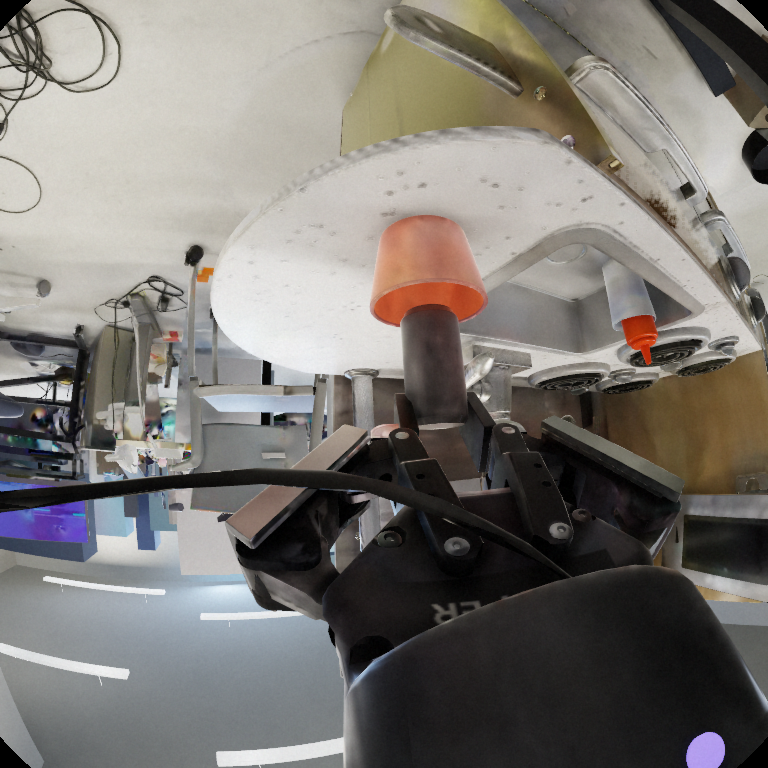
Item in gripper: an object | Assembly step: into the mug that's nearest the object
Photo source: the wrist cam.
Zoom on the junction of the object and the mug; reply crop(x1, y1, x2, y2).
crop(300, 260, 520, 480)
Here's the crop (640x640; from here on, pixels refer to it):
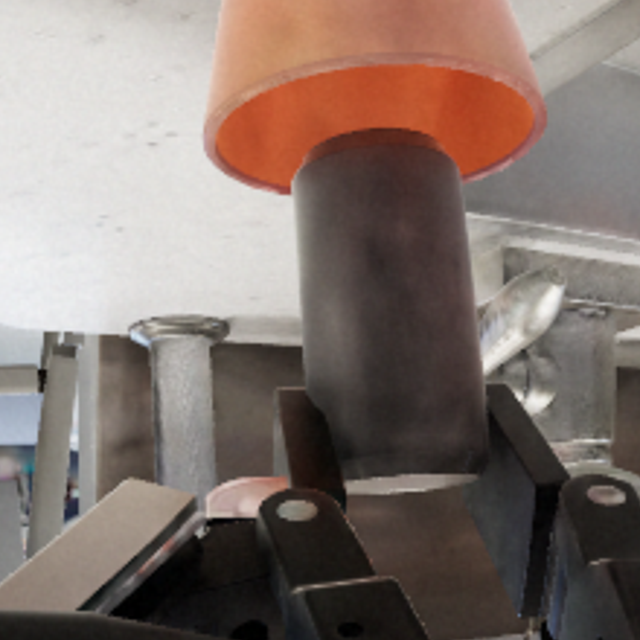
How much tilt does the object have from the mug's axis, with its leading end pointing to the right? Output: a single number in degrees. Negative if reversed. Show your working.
Leading end at [373, 158]
50 mm back along its center line: [400, 454]
If it were straight, that would be at [395, 455]
The difference has a component of 5.1 px to the right
At about 6.4 px/mm, that's 5.1 / 6.4 = 0.8 mm
Its tail end leans asin(0.8 / 50) = 1° that way, so its leading end points to the left
Final answer: -1
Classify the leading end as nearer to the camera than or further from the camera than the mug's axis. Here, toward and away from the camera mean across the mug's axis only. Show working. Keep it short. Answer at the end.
Leading end at [373, 158], mug at [376, 140]
Gap along the axis ≈ 1.4 mm
Pushed straight in, it lands at [372, 150]
Its miss has a component of 9.2 px further from the camera
Scale that way ≈ 2.36 px/mm
Offset = 9.2 / 2.36 = 3.9 mm
Final answer: further
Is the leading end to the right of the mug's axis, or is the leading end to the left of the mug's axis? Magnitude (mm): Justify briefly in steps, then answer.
Leading end at [373, 158], mug at [376, 140]
Gap along the axis ≈ 1.4 mm
Pushed straight in, it lands at [372, 150]
Its miss has a component of 4.1 px to the left
Scale that way ≈ 5.99 px/mm
Offset = 4.1 / 5.99 = 0.7 mm
Final answer: 0.7 mm left
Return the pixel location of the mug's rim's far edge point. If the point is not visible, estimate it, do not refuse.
[380, 196]
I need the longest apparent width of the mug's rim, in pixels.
318
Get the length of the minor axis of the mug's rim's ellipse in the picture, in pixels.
129
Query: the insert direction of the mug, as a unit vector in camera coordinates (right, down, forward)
[-0.04, -0.98, 0.21]
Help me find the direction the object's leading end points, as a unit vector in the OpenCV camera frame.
[-0.05, -0.97, 0.24]
